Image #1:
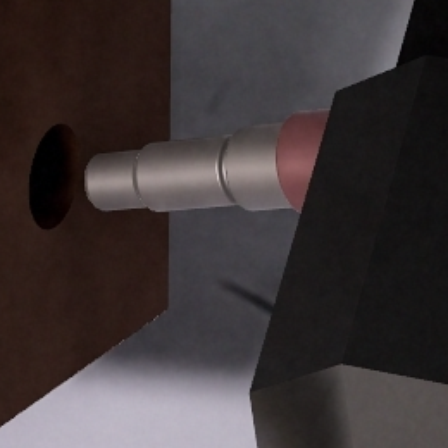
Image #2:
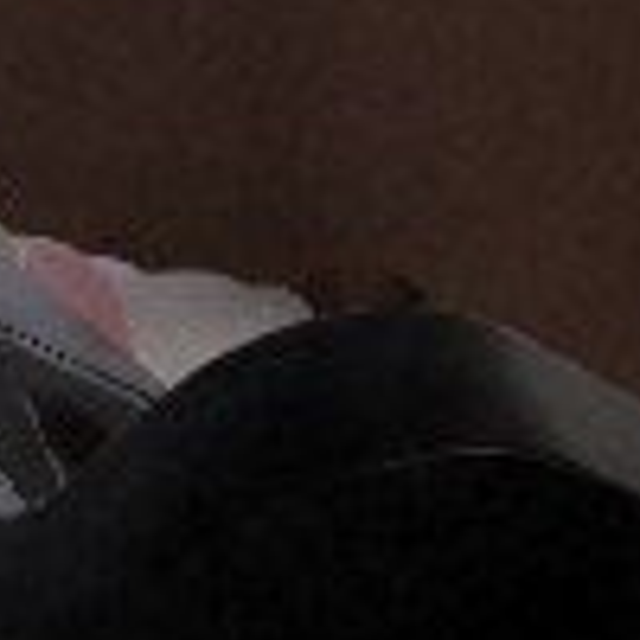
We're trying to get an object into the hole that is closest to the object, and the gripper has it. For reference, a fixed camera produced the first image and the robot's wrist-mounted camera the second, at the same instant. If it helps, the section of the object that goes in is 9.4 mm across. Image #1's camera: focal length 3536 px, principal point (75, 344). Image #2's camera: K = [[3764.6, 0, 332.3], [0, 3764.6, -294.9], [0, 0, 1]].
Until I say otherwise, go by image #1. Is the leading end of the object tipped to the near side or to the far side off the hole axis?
Far side

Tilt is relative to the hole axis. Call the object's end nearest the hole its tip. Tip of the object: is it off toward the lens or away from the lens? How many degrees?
Away from the lens, 10°

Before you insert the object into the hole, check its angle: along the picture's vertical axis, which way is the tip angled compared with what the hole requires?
Down

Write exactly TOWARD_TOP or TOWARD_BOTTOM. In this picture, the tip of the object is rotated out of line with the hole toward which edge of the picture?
TOWARD_BOTTOM

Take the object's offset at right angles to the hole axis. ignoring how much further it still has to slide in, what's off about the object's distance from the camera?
it's too far

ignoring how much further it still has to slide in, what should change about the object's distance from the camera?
make it closer
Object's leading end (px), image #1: (97, 182)
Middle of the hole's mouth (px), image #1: (54, 176)
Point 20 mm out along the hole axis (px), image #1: (186, 199)
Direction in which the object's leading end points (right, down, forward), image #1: [-0.81, 0.05, 0.59]
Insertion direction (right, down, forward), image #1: [-0.88, -0.17, 0.44]
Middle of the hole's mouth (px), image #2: (342, 378)
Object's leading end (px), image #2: (269, 347)
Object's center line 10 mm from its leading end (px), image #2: (202, 351)
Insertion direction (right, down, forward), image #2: [0.46, 0.38, 0.81]
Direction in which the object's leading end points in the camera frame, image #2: [0.38, 0.13, 0.91]
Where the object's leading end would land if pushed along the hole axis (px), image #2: (309, 367)
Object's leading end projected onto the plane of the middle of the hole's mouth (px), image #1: (62, 176)
